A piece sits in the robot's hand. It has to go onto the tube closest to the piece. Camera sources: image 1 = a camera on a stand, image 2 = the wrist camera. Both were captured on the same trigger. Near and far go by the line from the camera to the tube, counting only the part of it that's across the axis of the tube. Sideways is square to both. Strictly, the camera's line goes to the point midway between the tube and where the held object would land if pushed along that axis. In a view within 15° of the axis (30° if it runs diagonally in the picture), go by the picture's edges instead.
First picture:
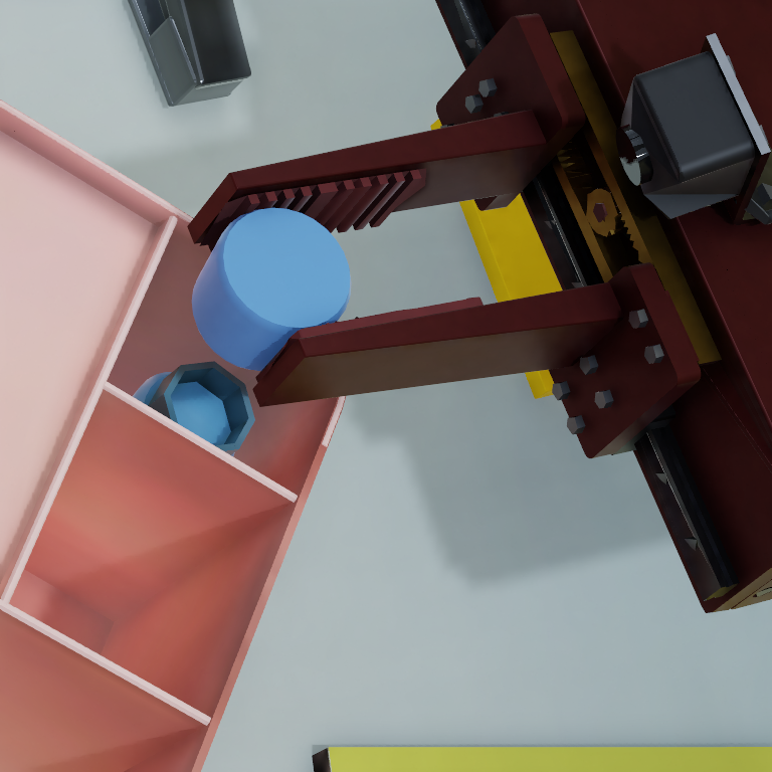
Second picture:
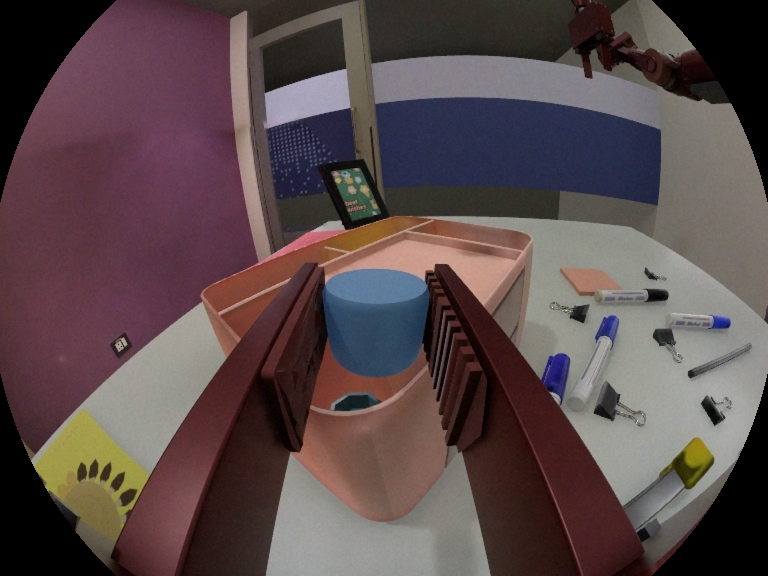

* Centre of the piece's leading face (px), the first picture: [250, 316]
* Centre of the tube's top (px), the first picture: [210, 406]
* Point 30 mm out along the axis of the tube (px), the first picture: [276, 355]
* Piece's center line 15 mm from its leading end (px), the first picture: [276, 281]
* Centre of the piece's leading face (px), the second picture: [375, 351]
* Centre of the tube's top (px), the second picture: [356, 412]
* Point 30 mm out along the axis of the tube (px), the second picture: [340, 347]
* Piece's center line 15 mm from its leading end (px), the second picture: [376, 304]
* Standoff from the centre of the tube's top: 26.9 mm
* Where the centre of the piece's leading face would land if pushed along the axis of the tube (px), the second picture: [383, 408]
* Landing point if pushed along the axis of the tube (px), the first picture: [192, 363]
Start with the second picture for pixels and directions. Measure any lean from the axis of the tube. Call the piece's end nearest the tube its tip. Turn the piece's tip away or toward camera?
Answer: away
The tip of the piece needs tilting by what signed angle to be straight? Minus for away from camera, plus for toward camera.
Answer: -4°
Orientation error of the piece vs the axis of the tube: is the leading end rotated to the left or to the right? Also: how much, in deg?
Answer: 7° left
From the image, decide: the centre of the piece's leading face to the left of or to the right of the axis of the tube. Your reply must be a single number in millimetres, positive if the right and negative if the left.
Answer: +9.7
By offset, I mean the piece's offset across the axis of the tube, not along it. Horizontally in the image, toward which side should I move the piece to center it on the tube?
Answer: The left.
